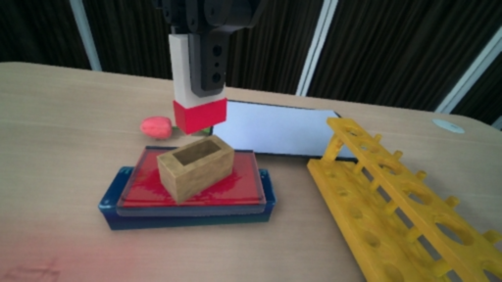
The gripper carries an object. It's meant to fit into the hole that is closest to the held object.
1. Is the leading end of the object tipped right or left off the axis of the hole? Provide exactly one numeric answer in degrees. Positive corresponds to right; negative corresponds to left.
2

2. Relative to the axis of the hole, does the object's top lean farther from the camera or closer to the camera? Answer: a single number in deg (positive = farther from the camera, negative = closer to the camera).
-1

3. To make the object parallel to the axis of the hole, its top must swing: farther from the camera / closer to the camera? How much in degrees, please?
1° farther

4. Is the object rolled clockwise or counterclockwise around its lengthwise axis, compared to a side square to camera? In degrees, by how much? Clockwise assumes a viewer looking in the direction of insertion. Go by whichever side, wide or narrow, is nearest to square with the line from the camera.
33° counterclockwise

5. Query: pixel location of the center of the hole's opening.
[198, 151]

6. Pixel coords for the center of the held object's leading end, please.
[202, 123]

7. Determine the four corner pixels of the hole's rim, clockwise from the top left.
[172, 154], [209, 139], [222, 149], [183, 166]

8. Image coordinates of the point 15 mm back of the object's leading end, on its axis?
[201, 106]

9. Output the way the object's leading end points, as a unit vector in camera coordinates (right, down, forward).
[-0.12, 0.80, 0.59]

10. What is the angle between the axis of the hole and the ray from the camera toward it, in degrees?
51

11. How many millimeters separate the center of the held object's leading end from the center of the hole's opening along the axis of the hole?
28.5 mm

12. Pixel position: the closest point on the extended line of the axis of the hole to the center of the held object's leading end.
[197, 124]

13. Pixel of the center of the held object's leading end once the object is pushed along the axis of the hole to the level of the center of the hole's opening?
[202, 149]

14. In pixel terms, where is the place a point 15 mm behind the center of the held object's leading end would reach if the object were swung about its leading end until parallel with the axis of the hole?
[202, 106]
